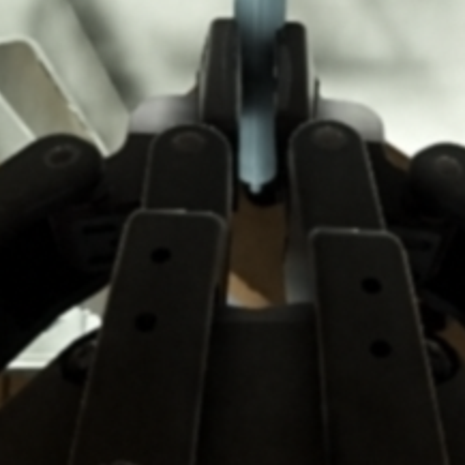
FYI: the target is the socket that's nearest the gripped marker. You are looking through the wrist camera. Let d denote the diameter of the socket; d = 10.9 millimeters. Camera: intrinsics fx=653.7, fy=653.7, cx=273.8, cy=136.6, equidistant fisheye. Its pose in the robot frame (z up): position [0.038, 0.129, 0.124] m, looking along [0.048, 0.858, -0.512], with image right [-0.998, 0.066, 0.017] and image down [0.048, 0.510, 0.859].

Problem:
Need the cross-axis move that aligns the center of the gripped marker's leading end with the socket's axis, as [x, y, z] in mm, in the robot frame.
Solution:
[-2.2, 0.2, -1.5]

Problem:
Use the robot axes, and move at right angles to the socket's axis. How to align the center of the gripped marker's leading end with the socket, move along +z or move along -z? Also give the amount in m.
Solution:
-z, 0.0015 m

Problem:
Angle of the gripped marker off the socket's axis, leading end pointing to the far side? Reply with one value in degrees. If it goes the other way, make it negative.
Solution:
-22

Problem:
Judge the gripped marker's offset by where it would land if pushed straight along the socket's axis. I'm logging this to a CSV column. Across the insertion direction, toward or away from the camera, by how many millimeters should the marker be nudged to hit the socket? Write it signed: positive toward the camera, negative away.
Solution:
-1.5

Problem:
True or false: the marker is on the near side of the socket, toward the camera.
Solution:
True

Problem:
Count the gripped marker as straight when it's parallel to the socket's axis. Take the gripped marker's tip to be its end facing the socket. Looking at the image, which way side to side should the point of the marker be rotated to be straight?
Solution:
Right

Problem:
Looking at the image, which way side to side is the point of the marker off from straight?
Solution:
Left

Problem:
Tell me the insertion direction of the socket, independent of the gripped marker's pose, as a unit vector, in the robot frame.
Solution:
[0.08, 1.00, 0.00]
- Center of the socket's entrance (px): (264, 187)
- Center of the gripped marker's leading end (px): (255, 191)
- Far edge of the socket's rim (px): (264, 168)
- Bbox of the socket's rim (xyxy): [243, 168, 286, 207]
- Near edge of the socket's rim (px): (264, 207)
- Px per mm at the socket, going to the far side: 3.5
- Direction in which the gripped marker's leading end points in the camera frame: [-0.04, 0.80, 0.60]
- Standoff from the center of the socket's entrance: 0.0011 m
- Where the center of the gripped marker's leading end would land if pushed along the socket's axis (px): (255, 193)
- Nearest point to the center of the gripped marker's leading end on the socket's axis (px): (264, 185)
